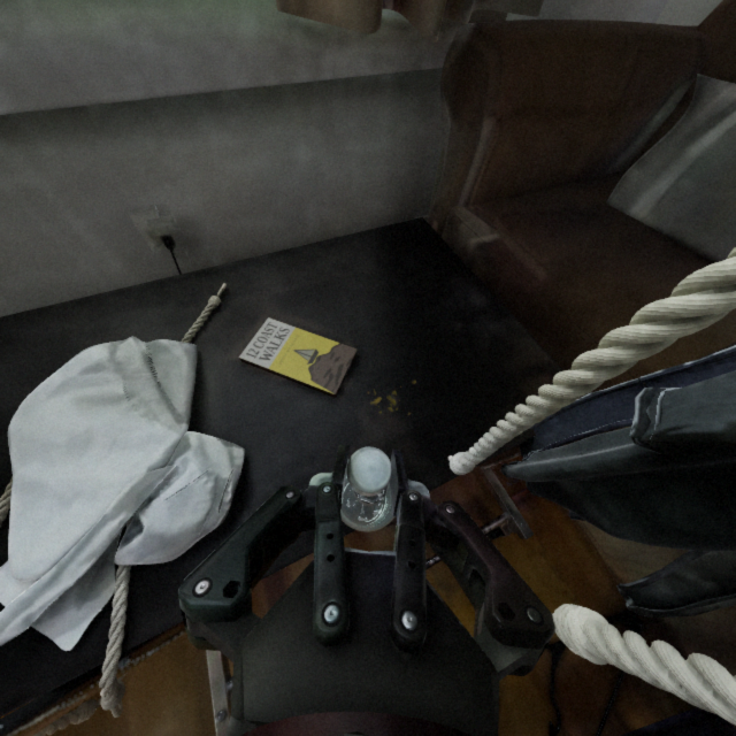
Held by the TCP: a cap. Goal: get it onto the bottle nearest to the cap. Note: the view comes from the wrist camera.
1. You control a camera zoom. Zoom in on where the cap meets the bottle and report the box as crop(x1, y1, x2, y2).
crop(310, 410, 430, 530)
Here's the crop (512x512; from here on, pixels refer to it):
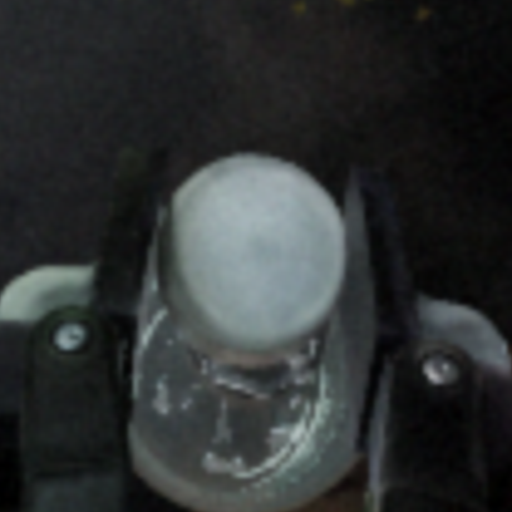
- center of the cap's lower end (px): [248, 267]
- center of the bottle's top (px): [259, 310]
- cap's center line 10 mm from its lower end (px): [252, 250]
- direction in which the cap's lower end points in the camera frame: [-0.06, 0.58, 0.81]
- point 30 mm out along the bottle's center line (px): [272, 286]
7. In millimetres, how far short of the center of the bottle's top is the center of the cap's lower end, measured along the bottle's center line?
Can't tell exactly from nearly end-on: roughly 0 to 15 mm. A side view would help.
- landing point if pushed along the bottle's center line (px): [248, 269]
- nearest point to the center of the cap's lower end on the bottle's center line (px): [260, 308]
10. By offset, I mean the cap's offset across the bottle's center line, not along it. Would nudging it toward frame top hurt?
Yes
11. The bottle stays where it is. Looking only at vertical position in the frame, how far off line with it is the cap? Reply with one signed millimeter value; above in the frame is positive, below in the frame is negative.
+6.1 mm
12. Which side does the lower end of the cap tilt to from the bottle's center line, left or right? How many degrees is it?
left, 1°
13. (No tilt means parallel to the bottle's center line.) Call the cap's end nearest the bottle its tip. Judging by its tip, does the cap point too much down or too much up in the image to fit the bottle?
down
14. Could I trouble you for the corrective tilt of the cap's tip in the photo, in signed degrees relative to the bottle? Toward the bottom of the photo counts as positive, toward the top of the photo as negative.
-6°
